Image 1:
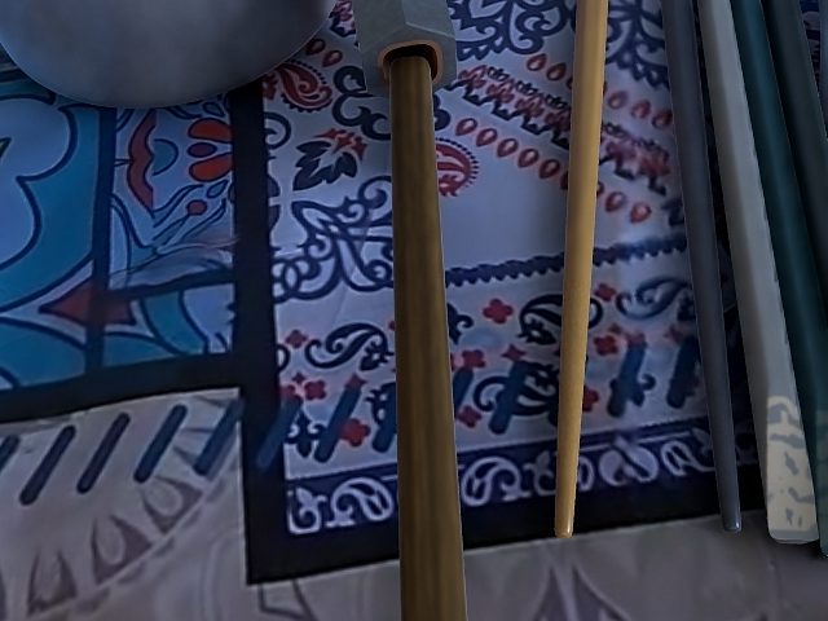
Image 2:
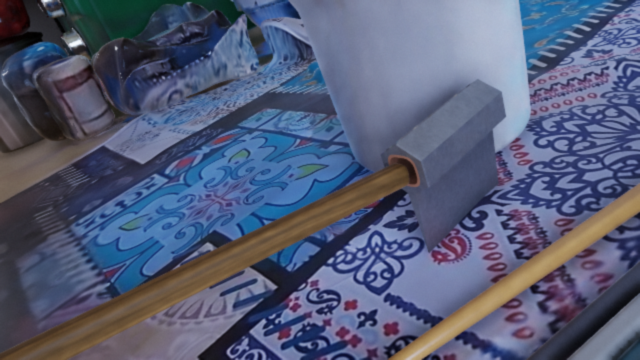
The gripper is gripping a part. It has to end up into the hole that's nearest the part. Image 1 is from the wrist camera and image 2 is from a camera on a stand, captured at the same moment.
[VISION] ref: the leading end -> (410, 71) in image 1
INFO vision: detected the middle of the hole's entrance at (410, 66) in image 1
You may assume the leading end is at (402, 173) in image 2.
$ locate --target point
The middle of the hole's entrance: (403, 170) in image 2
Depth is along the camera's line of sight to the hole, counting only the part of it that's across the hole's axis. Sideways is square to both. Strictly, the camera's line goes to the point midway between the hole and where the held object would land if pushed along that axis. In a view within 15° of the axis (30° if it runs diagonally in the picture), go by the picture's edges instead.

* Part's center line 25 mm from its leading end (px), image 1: (414, 163)
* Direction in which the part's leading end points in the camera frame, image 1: [-0.03, -0.75, 0.66]
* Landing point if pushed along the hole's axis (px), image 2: (403, 172)
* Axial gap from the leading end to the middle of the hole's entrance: 1 mm
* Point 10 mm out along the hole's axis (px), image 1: (419, 107)

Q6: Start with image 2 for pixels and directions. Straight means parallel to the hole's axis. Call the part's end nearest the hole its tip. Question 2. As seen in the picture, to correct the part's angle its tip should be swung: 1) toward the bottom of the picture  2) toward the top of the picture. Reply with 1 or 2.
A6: 2

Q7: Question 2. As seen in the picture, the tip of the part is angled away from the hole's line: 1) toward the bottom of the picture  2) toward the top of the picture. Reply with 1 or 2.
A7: 1
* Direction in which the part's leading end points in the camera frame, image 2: [0.81, -0.37, 0.45]
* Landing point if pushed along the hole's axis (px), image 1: (409, 69)
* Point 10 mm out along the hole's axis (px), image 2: (383, 188)

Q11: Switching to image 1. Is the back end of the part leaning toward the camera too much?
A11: Yes

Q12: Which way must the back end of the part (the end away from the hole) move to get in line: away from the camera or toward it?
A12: Away from the camera
